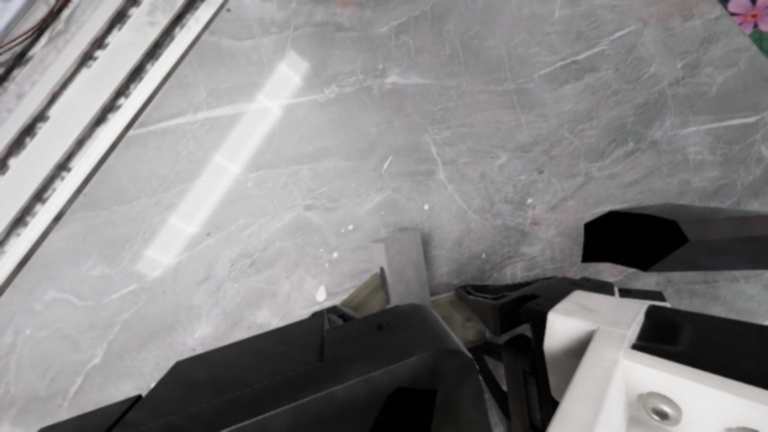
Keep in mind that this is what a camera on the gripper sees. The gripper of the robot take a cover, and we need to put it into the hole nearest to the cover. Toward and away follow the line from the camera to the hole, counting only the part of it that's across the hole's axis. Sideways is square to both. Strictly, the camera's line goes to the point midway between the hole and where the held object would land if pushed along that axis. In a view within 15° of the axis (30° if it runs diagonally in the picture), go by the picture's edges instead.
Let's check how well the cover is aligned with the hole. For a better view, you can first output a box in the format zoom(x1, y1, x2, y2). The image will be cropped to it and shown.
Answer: zoom(310, 250, 410, 350)
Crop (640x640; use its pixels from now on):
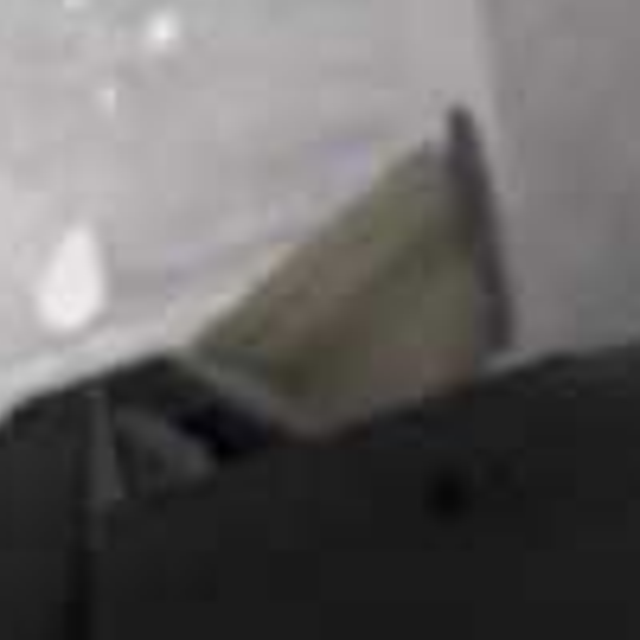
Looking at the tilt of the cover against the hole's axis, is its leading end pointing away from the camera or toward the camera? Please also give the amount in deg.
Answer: 13.7° away
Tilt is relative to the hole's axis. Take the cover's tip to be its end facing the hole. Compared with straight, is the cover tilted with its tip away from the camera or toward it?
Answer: It's tilted with its tip away from the camera.
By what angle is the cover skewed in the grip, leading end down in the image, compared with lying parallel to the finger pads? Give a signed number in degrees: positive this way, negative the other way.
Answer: -0.7
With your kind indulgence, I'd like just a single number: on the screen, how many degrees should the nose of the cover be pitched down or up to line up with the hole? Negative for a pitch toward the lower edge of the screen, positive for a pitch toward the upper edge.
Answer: -13.8°
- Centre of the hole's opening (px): (479, 231)
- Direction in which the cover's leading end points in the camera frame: [0.50, -0.27, 0.82]
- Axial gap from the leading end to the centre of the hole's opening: 1.4 mm
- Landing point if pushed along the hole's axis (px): (477, 232)
